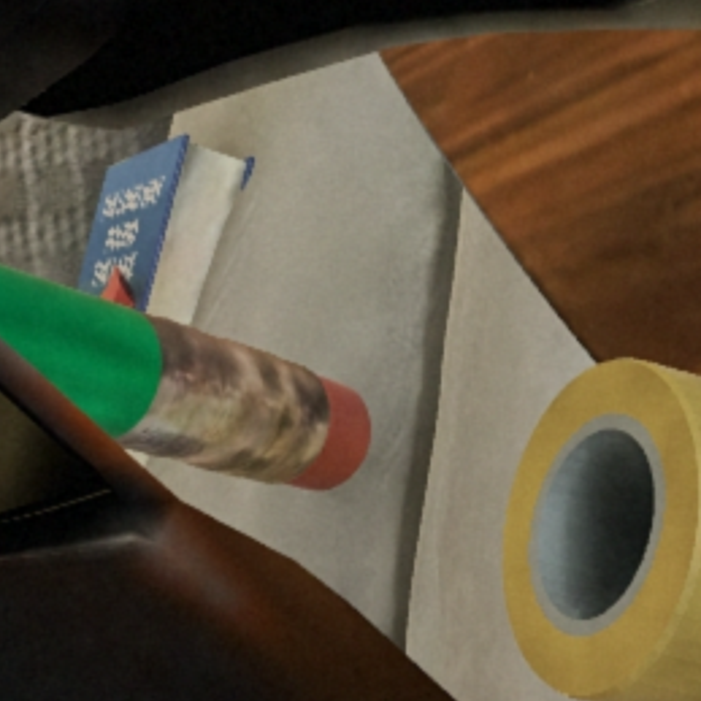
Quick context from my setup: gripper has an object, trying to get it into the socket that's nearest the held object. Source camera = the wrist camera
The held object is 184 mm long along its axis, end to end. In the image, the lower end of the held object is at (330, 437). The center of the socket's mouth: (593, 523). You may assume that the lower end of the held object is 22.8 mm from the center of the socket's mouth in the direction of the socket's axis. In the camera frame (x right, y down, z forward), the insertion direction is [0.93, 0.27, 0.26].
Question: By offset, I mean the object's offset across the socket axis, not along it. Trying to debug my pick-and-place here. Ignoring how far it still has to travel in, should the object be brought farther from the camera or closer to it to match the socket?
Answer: Closer
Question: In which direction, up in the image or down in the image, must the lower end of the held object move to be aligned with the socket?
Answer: Down
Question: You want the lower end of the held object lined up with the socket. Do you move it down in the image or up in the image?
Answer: Down
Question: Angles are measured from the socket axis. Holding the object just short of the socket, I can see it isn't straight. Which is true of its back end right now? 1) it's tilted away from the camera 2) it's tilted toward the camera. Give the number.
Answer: 2
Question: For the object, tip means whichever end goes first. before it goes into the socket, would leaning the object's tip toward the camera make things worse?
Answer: no
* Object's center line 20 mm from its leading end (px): (159, 390)
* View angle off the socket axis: 57 deg
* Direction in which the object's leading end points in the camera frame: [0.68, 0.28, 0.67]
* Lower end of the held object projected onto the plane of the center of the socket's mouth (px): (589, 502)
